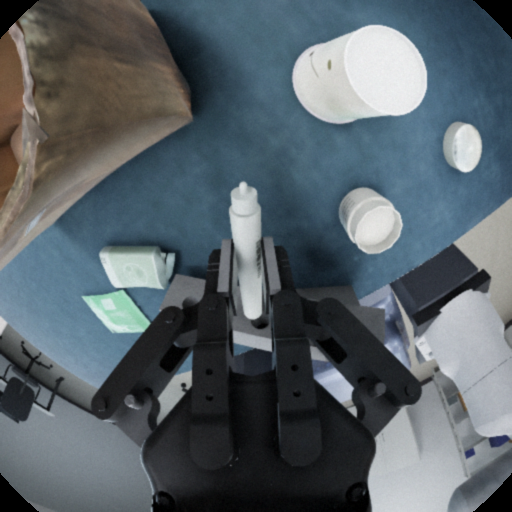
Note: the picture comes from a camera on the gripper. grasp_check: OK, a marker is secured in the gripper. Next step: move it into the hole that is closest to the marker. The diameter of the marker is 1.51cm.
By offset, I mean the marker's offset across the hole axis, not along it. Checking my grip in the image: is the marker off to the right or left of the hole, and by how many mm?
Left, 3.7 mm
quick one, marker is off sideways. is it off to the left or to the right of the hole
to the left
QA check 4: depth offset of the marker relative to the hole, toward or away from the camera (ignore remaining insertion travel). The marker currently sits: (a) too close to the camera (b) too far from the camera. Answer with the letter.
b
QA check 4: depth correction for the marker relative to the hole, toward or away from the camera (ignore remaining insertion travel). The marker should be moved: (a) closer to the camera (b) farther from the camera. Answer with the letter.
a
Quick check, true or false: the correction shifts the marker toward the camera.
True
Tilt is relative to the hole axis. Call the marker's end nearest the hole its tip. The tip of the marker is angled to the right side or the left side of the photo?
It is angled to the left side.
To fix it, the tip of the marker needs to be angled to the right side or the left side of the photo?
It needs to be angled to the right side.
